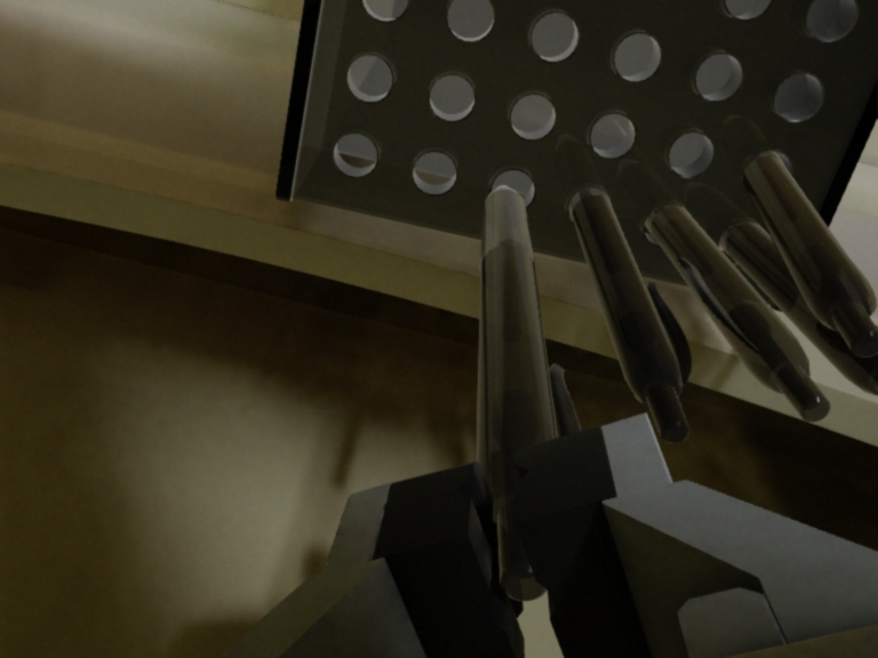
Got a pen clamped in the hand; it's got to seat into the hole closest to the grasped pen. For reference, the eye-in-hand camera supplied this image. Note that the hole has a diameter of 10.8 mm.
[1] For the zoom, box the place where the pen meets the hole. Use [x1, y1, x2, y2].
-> [450, 150, 570, 270]
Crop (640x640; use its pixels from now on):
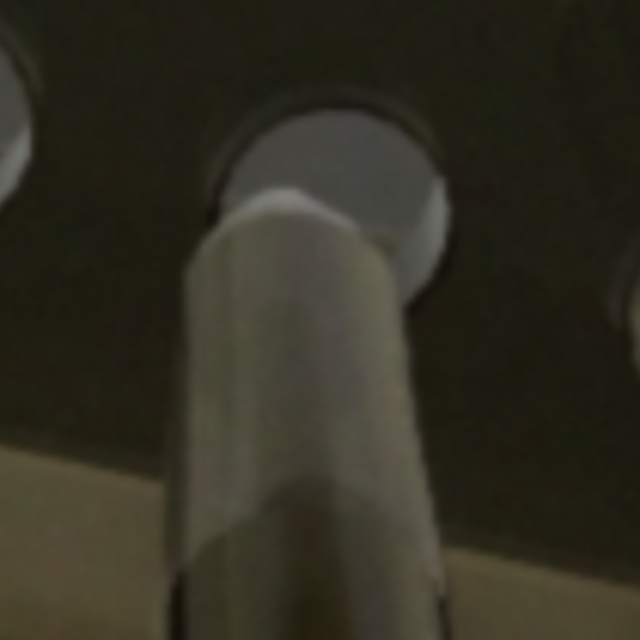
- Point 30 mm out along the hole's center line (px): (370, 435)
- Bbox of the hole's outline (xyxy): [219, 113, 446, 332]
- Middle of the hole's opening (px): (333, 223)
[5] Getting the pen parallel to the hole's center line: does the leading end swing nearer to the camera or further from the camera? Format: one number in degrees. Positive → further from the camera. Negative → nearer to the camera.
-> -1
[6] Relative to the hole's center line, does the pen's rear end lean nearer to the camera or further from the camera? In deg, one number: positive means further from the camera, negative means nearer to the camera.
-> -1
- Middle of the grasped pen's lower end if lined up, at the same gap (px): (335, 236)
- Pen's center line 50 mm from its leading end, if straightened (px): (337, 614)
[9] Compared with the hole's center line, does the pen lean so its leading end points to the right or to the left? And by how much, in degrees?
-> Right, 1 deg
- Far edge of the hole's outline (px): (350, 332)
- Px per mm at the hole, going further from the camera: 20.2
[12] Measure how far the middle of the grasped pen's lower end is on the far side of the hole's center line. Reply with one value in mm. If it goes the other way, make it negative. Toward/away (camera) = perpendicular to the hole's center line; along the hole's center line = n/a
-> -1.2
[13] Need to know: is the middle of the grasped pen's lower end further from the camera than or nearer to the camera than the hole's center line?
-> Nearer
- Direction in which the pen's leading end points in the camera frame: [0.05, -0.43, 0.90]
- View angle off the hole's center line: 17 deg
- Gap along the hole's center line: 2.0 mm
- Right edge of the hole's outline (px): (447, 203)
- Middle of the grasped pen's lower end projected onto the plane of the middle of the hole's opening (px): (279, 209)
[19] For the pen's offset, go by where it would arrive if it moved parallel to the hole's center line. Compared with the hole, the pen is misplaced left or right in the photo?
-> Left
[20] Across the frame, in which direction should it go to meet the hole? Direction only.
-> right
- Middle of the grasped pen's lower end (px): (281, 221)
